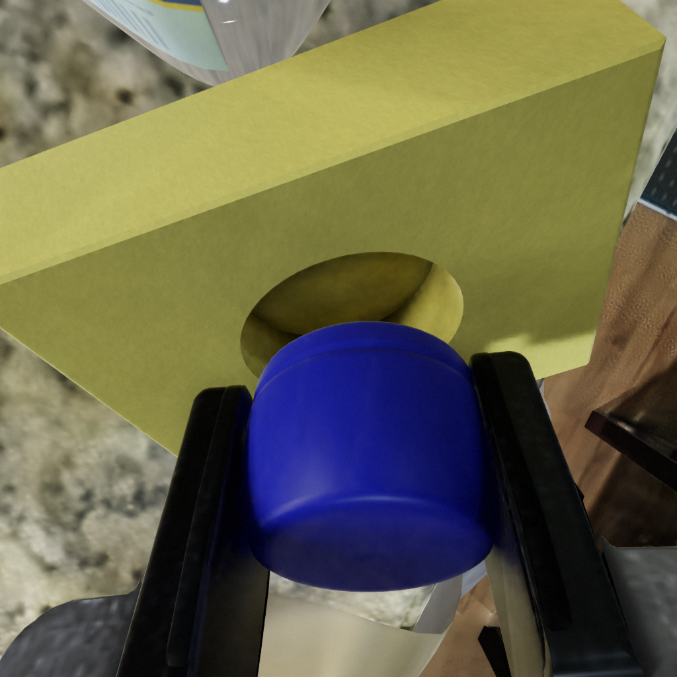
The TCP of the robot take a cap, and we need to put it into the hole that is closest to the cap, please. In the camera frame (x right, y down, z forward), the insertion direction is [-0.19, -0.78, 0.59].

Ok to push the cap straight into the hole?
No. Tilt the cap's rear end 10° right and 8° away from the camera, pivoting on its leading end. Then push it straight in.

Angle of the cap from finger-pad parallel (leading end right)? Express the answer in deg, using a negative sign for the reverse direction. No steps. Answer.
1

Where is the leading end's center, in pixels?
[364, 388]

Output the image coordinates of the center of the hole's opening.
[354, 335]

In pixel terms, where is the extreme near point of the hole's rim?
[333, 258]

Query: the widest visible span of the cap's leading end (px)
211 px

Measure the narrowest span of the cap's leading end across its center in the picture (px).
129 px

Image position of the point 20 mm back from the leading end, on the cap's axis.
[370, 526]

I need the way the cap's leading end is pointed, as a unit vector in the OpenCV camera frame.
[0.00, -0.73, 0.68]

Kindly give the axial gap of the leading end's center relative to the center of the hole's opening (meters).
0.0097 m

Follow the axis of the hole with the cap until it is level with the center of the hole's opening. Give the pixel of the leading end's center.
[350, 335]
